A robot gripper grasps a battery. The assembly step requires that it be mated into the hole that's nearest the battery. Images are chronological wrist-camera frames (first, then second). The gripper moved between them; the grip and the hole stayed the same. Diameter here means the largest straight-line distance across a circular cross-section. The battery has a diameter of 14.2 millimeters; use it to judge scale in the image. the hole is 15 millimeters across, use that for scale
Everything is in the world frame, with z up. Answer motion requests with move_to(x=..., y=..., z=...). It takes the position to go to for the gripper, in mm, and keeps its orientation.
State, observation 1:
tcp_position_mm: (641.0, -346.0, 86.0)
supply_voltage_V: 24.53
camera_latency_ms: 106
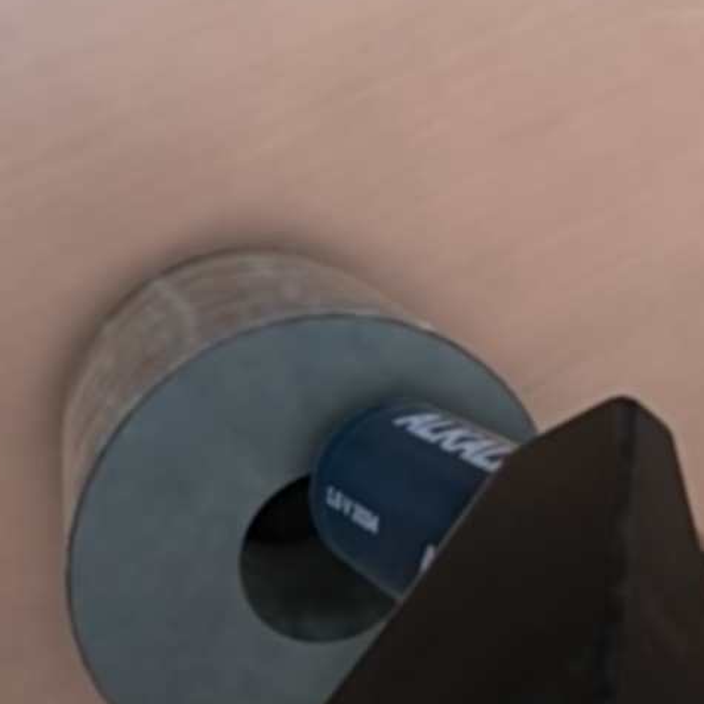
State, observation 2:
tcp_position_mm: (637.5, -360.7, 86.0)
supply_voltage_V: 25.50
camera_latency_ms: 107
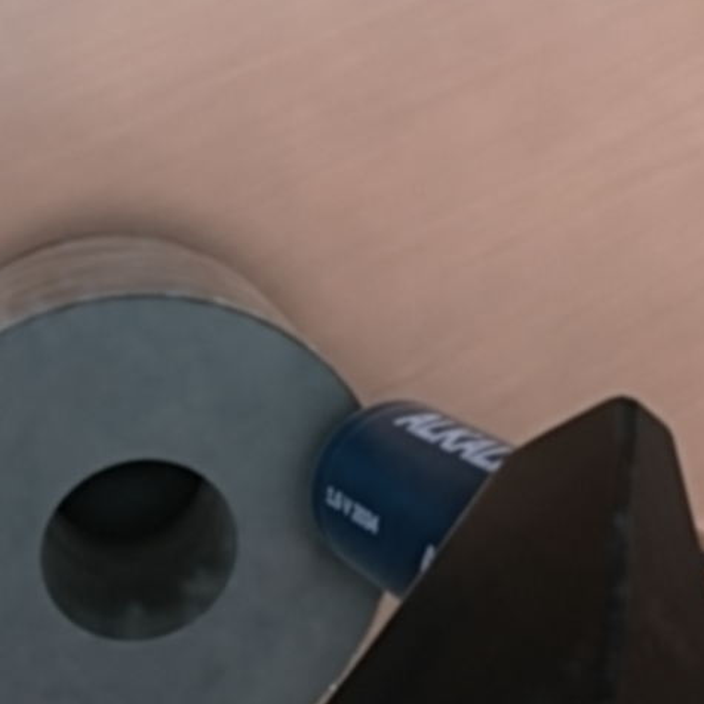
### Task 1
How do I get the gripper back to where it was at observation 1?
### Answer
move_to(x=641.0, y=-346.0, z=86.0)

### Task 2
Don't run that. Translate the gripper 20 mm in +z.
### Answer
move_to(x=637.5, y=-360.7, z=106.0)
